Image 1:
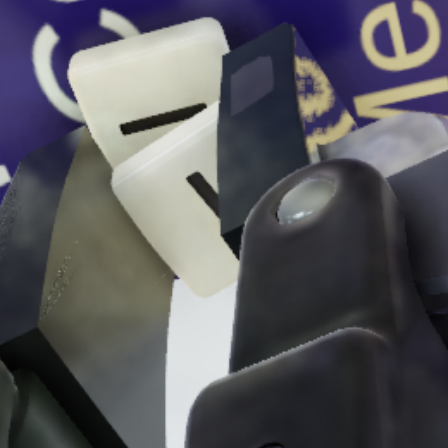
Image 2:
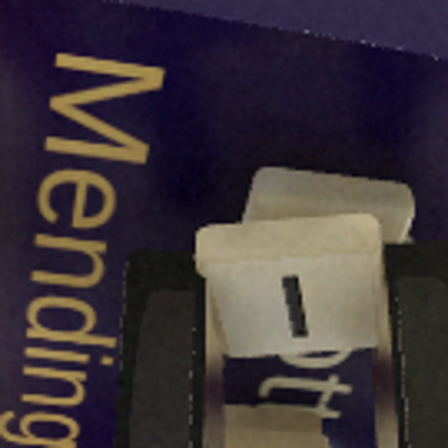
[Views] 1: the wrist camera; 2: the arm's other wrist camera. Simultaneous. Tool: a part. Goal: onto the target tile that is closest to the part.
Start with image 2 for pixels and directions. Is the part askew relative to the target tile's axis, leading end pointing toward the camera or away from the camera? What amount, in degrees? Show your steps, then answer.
Leading end at [295, 275]
10 mm back along its center line: [296, 351]
If it were straight, that would be at [301, 347]
The difference has a component of 3.7 px away from the camera
At about 5.9 px/mm, that's 3.7 / 5.9 = 0.6 mm
Its tail end leans asin(0.6 / 10) = 3° that way, so its leading end points toward the camera
=> toward, 3°

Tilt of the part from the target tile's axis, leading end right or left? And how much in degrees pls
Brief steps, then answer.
Leading end at [295, 275]
10 mm back along its center line: [296, 351]
If it were straight, that would be at [301, 347]
The difference has a component of 5.6 px left
At about 9.58 px/mm, that's 5.6 / 9.58 = 0.6 mm
Its tail end leans asin(0.6 / 10) = 3° that way, so its leading end points right
=> right, 3°

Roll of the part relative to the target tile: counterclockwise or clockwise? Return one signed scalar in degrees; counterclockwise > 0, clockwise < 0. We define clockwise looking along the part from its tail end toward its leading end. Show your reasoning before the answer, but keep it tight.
Across its leading end, its midline runs from [209, 281] to [382, 268]
Matched to the target tile, that would run from [208, 263] to [379, 285]
So it's rolled about 19° counterclockwise
=> 19

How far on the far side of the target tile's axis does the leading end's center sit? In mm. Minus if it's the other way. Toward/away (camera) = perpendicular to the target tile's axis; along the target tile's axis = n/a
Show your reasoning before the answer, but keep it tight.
Image 2: leading end at [295, 275], target tile at [320, 256]
Image 1: leading end at [219, 189], target tile at [164, 117]
Let g be the gap along the axis, d the offset away from image 2's camera, and s the offset to the right in image 2
s ≈ -3.1 mm
In image 2 it looks 1.7 mm out along the axis: 0.74 g + 0.67 d + 0.01 s = 1.7
In image 1 it looks 7.9 mm out along the axis: 0.53 g - 0.67 d + 0.53 s = 7.9
Solving: g = 8.9 mm, d = -7.2 mm
=> -7.2
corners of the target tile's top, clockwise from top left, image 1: [61, 70], [217, 29], [263, 161], [115, 198]
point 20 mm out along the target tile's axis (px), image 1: [157, 216]
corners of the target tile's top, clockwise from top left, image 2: [257, 189], [420, 208], [376, 315], [227, 301]
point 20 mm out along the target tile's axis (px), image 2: [335, 392]
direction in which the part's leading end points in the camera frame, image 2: [-0.04, -0.77, 0.63]
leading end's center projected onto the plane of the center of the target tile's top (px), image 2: [290, 216]
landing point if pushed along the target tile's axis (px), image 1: [219, 147]

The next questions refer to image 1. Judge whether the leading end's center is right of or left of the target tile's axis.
right

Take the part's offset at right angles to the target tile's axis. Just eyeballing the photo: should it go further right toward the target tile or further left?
It should go further left.
